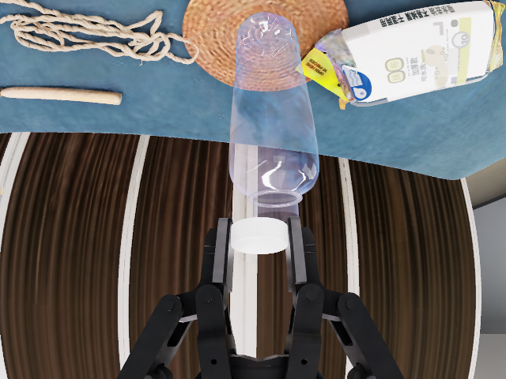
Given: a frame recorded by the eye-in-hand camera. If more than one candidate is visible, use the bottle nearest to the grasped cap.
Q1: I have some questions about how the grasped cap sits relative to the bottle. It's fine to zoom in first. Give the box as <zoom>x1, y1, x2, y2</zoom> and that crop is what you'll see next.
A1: <zoom>190, 160, 320, 290</zoom>
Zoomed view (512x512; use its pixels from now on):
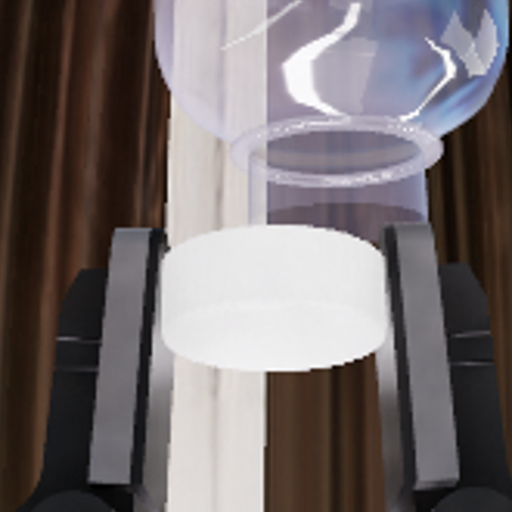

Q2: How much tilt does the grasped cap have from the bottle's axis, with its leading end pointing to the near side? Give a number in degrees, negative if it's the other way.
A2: -11

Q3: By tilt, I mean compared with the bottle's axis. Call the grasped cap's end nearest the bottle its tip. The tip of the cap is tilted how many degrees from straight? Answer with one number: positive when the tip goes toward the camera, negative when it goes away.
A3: -11°

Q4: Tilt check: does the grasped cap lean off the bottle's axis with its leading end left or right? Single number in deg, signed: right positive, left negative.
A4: -1

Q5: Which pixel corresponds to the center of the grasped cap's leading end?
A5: (273, 269)

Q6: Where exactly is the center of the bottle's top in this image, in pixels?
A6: (336, 159)

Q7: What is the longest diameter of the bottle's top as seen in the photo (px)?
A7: 213

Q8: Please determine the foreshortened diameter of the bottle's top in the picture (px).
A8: 64

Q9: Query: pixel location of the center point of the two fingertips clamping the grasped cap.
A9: (273, 295)

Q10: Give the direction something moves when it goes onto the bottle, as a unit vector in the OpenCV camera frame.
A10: [0.00, -0.94, 0.34]

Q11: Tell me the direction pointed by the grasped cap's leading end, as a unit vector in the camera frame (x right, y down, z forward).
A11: [0.00, -0.86, 0.51]

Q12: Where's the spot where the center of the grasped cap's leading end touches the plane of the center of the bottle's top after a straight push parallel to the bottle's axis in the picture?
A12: (273, 162)

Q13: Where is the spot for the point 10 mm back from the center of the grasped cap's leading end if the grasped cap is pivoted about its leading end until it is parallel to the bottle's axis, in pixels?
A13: (273, 340)
